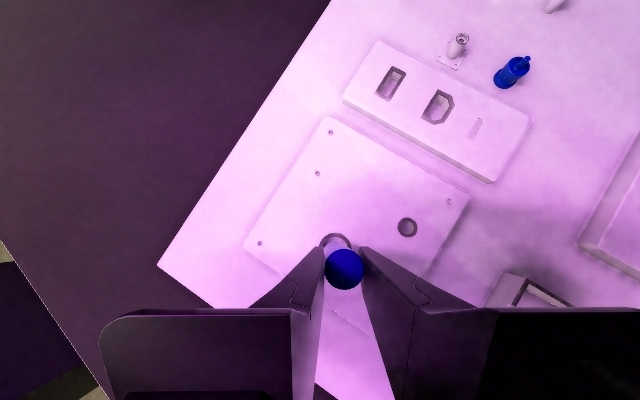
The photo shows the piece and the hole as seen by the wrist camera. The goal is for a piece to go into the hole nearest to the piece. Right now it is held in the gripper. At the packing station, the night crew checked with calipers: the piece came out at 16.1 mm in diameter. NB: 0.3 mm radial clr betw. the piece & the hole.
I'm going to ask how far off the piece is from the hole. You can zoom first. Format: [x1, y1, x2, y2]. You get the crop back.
[290, 210, 390, 310]
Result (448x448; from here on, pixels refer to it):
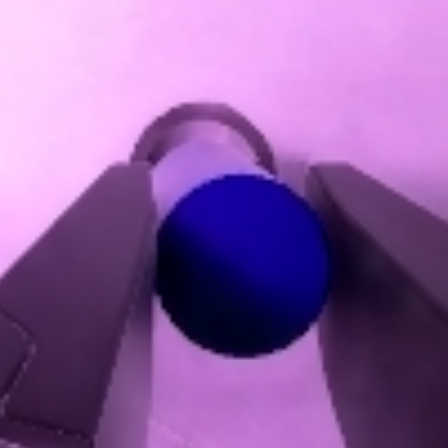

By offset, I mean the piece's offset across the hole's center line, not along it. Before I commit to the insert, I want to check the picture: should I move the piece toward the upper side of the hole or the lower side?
Move it toward the upper side in the picture.

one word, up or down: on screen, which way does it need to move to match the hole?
up

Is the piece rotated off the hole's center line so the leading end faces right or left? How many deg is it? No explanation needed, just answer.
left, 5 degrees

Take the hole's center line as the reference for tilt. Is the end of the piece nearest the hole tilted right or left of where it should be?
left

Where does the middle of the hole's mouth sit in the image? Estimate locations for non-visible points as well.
(201, 178)

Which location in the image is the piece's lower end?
(204, 200)

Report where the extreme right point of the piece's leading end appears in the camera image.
(264, 200)

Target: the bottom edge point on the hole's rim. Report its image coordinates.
(202, 238)

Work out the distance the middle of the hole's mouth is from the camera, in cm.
16.0 cm

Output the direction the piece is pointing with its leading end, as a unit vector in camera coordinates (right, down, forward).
[-0.01, 0.11, 0.99]

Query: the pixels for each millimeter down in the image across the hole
6.9

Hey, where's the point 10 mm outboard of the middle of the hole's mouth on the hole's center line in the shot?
(200, 186)

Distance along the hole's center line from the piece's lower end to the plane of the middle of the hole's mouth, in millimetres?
Unclear when looking along the axis: about 4 to 21 mm. A side view would settle it.

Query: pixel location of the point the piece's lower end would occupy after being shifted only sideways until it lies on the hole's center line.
(200, 188)

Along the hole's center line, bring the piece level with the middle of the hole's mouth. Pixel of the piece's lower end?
(205, 189)
